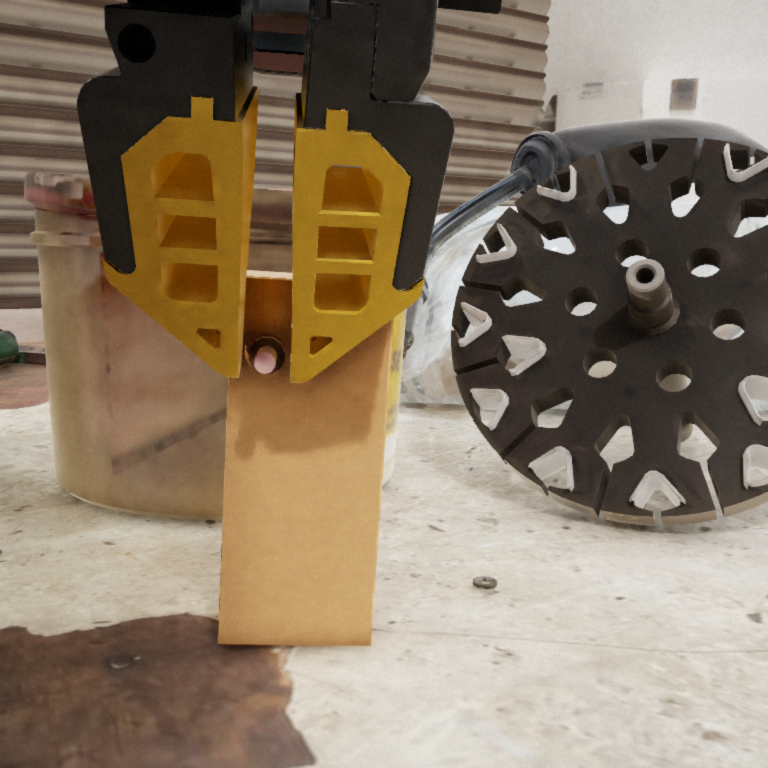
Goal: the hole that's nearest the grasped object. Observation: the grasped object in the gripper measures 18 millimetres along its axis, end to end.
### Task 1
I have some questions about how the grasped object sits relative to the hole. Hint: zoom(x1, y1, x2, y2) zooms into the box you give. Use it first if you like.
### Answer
zoom(220, 310, 320, 410)
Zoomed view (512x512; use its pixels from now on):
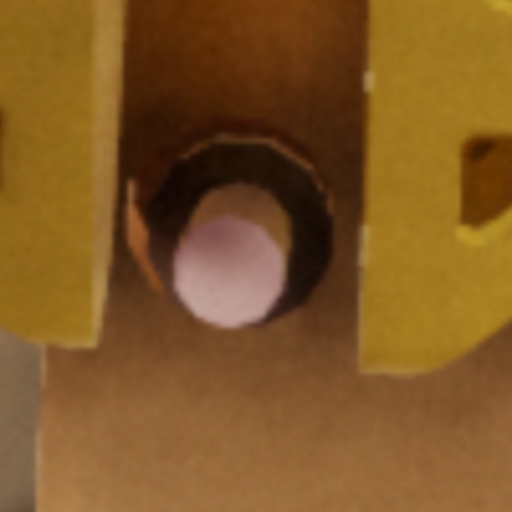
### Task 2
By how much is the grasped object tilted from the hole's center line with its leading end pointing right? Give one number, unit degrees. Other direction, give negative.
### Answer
0
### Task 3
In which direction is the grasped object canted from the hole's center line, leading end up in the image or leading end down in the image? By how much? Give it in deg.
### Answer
down, 3 degrees
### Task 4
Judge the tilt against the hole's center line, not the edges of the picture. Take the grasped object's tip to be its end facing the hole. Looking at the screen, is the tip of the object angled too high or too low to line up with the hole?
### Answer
Too low
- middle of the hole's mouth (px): (229, 217)
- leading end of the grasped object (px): (241, 227)
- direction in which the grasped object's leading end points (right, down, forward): [-0.11, -0.13, 0.98]
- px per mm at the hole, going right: 22.4
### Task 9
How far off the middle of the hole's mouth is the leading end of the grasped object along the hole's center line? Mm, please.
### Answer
Hard to tell from nearly end-on: roughly 0 to 9 mm. A side view would settle it.
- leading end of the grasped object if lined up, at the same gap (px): (229, 225)
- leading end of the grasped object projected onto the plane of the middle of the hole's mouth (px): (241, 219)
